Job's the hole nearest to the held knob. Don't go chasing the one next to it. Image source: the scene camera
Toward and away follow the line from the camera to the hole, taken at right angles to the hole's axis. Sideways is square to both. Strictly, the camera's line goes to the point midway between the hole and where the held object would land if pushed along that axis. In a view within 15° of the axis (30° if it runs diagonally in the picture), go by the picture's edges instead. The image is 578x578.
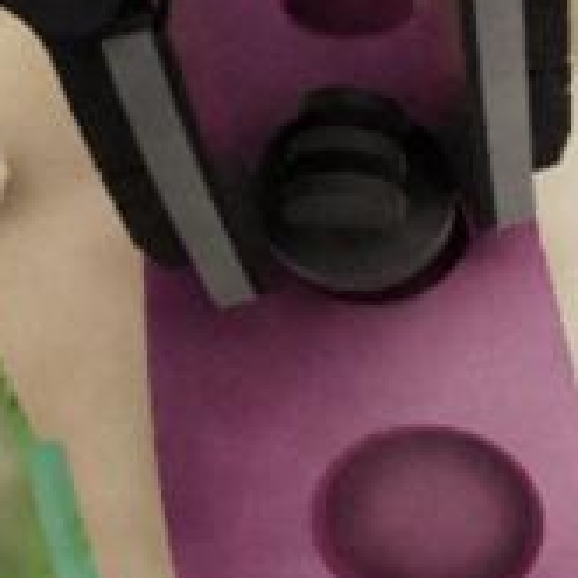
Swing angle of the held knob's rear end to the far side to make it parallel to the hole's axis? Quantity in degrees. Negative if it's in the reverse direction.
-3
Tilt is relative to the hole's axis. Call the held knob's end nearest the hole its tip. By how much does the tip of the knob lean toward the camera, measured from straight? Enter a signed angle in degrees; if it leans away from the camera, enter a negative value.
3°
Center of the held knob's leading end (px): [356, 207]
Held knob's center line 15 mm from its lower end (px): [345, 159]
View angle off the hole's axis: 20°
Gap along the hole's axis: 1 mm
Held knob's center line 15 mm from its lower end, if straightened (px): [345, 166]
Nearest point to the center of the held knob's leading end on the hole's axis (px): [370, 210]
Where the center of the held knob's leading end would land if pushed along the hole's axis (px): [357, 210]
